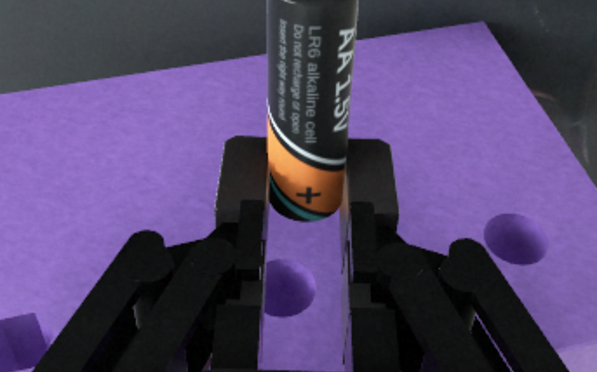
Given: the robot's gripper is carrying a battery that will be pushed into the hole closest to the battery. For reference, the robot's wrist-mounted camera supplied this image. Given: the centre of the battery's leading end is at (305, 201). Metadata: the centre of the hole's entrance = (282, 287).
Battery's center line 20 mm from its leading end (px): (308, 120)
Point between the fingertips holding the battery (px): (306, 156)
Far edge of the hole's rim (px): (283, 259)
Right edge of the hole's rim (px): (316, 288)
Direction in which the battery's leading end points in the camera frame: [-0.02, 0.77, 0.64]
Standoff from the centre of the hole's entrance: 3.37 cm
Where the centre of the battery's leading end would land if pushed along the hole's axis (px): (299, 300)
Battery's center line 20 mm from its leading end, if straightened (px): (309, 127)
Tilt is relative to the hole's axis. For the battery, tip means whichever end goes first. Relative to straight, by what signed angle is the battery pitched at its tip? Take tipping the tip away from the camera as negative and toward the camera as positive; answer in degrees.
+5°
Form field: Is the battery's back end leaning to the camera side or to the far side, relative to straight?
The back end leans 5° to the far side.
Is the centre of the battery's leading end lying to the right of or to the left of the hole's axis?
Right
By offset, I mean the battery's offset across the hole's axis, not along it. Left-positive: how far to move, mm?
4.0 mm
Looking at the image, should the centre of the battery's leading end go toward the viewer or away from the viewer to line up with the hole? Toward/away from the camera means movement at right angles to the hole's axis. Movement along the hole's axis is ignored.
Away
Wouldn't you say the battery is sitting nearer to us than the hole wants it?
Yes
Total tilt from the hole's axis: 5°
